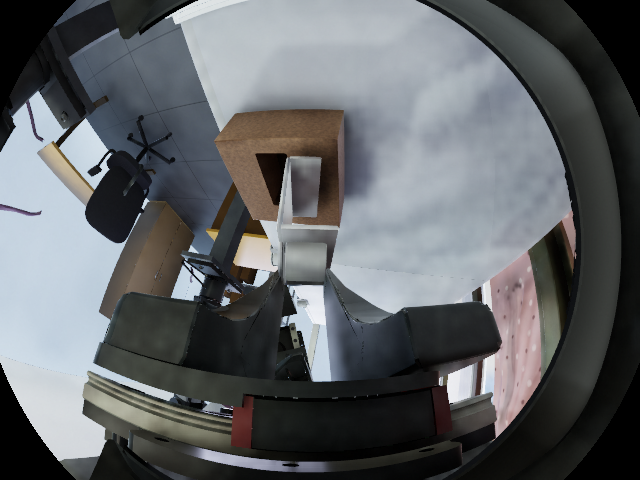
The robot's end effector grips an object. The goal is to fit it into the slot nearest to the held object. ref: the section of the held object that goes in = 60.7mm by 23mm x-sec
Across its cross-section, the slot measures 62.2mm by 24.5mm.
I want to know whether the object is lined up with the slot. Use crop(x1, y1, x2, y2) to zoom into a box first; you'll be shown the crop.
crop(200, 100, 410, 310)
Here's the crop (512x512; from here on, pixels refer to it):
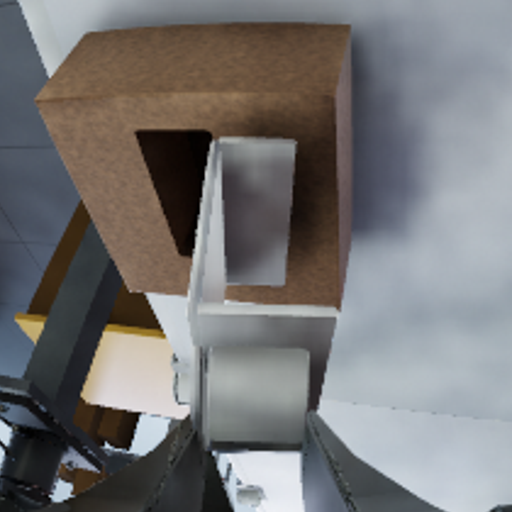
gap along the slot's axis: 8 mm

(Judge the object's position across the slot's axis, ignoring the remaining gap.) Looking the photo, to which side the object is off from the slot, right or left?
Right

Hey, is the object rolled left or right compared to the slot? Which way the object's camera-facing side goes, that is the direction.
right
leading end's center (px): (252, 216)

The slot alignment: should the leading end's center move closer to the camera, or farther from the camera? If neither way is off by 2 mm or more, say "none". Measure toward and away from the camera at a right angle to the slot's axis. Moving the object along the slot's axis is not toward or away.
farther

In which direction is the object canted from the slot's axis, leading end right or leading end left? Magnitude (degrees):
left, 8.5 degrees

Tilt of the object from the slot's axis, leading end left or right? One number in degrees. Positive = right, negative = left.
-8.5
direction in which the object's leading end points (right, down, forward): [-0.01, -0.83, 0.56]

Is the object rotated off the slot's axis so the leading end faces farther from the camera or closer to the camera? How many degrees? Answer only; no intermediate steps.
farther, 7.8 degrees

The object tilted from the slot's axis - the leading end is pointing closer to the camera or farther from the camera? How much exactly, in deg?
farther, 7.8 degrees
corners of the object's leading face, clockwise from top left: (210, 135), (296, 137), (285, 280), (218, 278)
